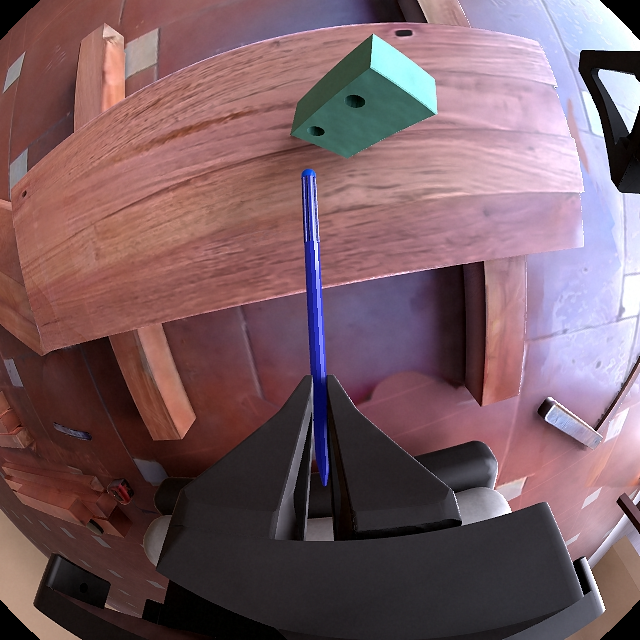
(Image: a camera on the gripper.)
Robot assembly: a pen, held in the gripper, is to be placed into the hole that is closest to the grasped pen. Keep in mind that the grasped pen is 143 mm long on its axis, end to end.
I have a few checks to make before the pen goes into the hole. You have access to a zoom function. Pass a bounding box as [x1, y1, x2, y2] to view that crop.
[210, 100, 370, 260]
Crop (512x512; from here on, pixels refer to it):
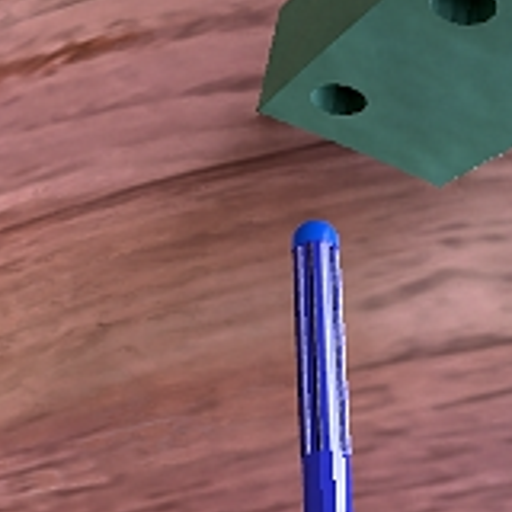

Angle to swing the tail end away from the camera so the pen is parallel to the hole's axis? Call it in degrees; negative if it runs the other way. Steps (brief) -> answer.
If it were straight, the pen would be seen about 63° from end-on
It's seen about 56° from end-on
Its tail end leans 63 - 56 = 7° towards the camera, so its leading end points away from the camera
Answer: 7

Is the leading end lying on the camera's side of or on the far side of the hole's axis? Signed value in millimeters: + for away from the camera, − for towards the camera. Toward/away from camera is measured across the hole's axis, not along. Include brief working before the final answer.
Leading end at [314, 229], hole at [338, 100]
Gap along the axis ≈ 29.8 mm
Pushed straight in, it lands at [341, 74]
Its miss has a component of 25.4 px towards the camera
Scale that way ≈ 3.38 px/mm
Offset = 25.4 / 3.38 = 7.5 mm
Answer: -7.5

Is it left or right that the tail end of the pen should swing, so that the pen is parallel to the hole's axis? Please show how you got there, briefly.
Leading end at [314, 229]
30 mm back along its center line: [322, 410]
If it were straight, that would be at [284, 417]
The difference has a component of 36.6 px right
At about 7.25 px/mm, that's 36.6 / 7.25 = 5.0 mm
Its tail end leans asin(5.0 / 30) = 10° that way, so its leading end points left
Answer: Left
